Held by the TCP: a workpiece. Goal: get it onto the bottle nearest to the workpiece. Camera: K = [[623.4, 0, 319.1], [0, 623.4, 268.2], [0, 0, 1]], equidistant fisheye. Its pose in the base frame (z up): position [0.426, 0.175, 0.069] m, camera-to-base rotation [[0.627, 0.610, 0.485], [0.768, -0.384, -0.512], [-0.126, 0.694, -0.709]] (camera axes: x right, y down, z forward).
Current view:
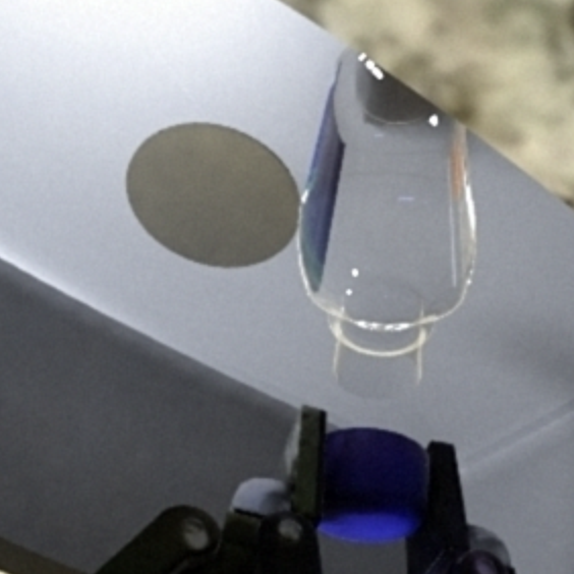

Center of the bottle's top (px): (380, 326)
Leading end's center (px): (369, 456)
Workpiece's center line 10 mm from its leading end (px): (365, 491)
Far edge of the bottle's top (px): (378, 356)
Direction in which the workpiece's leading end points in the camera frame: [0.13, -0.69, 0.71]
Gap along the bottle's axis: 46.8 mm
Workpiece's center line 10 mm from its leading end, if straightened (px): (366, 491)
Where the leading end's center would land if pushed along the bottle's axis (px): (381, 321)
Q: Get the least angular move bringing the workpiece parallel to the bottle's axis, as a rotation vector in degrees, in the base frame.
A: [0, 0, 0]
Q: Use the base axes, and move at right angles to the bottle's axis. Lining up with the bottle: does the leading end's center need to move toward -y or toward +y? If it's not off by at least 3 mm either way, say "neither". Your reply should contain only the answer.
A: neither
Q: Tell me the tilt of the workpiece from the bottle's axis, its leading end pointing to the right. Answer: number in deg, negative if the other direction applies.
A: 0
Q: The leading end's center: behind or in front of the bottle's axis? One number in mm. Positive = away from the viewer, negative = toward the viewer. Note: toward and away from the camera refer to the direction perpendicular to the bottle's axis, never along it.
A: -2.5
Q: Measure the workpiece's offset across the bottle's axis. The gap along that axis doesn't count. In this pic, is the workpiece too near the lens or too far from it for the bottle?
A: Too near
